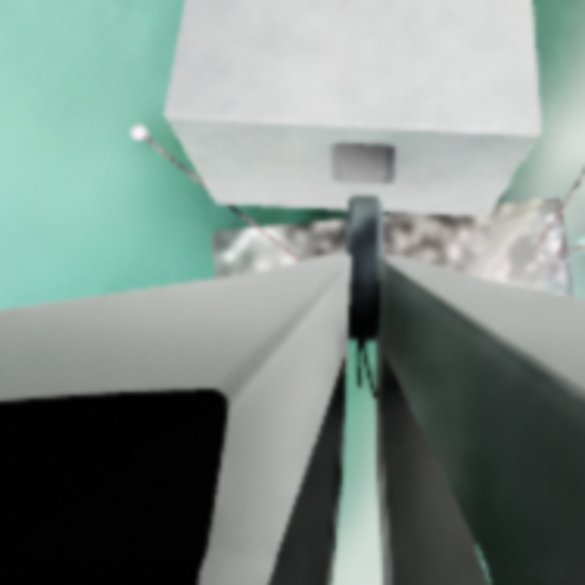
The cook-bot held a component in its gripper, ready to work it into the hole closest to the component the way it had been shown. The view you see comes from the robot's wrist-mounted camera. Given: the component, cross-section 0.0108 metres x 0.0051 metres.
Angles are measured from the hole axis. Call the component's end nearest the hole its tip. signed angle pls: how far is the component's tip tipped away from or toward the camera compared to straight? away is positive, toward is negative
+20°
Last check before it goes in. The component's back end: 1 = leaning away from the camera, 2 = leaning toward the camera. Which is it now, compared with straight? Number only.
2
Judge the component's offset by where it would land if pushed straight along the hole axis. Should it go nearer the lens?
No
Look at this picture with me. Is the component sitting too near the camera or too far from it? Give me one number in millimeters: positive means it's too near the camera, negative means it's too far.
+1.9 mm
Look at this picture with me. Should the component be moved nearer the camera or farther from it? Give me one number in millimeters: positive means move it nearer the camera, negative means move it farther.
-1.9 mm
